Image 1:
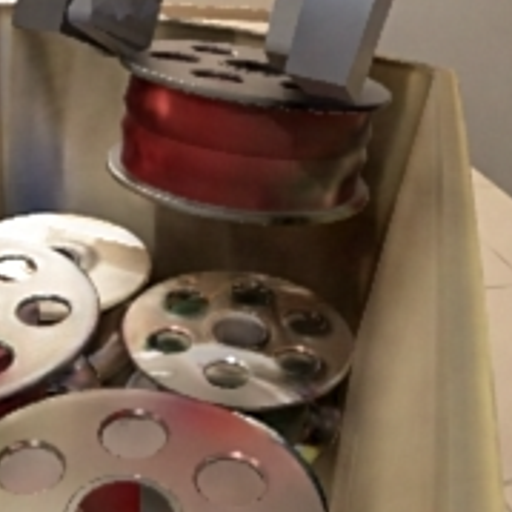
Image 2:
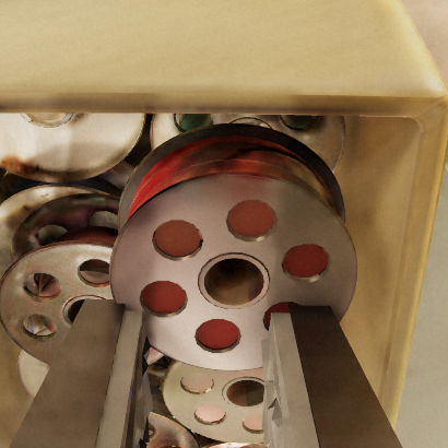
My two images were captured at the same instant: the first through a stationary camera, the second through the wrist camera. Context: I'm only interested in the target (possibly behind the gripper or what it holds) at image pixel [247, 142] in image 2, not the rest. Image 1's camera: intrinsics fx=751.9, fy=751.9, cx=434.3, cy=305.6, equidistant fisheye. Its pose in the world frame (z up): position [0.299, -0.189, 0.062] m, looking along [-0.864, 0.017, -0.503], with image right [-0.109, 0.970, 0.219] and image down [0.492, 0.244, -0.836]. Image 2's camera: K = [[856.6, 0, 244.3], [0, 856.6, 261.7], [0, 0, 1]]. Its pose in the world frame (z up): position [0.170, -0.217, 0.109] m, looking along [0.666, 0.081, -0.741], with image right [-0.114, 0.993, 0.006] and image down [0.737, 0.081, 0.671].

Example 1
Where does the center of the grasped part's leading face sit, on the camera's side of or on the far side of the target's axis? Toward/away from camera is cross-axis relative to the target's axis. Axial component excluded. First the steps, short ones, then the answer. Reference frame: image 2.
Image 2: leading end at (232, 223), target at (247, 142)
Image 1: leading end at (237, 175), target at (239, 328)
Let g be the gap along the axis, d the offset away from image 2's camera, and s the offset to the right in image 2
s ≈ -2.0 mm
In image 2 it looks 9.3 mm out along the axis: 0.56 g + 0.83 d + 0.01 s = 9.3
In image 1 it looks 15.1 mm out along the axis: 0.82 g - 0.56 d - 0.09 s = 15.1
Solving: g = 17.7 mm, d = -0.7 mm
So: camera's side

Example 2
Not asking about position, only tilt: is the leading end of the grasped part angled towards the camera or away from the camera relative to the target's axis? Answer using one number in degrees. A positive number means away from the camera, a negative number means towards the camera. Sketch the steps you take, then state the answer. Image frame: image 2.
If it were straight, the grasped part would be seen about 40° from end-on
It's seen about 34° from end-on
Its rear end leans 40 - 34 = 6° towards the camera, so its leading end points away from the camera
So: 6

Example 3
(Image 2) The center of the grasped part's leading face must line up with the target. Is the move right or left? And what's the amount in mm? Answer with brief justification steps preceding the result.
Leading end at (232, 223), target at (247, 142)
Gap along the axis ≈ 17.6 mm
Pushed straight on, it lands at (232, 138)
Its miss has a component of 15.1 px left
Scale that way ≈ 7.58 px/mm
Offset = 15.1 / 7.58 = 2.0 mm
So: right, 2.0 mm
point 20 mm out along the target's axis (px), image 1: (258, 159)
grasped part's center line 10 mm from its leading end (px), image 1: (254, 77)
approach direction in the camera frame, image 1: [-0.22, 0.84, 0.50]
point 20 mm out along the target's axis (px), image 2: (249, 241)
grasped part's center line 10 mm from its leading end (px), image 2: (233, 275)
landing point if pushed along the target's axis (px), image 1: (223, 322)

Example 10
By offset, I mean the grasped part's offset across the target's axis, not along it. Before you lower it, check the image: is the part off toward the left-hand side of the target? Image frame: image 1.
Yes

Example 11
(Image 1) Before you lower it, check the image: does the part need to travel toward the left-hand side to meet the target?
No

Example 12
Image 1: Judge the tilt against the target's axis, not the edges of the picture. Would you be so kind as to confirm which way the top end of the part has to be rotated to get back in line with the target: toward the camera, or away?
Toward

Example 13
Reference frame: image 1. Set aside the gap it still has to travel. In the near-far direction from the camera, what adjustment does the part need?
Move it nearer the camera.

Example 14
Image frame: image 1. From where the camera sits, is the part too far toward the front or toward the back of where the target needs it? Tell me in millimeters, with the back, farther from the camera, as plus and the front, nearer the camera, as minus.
+1.0 mm
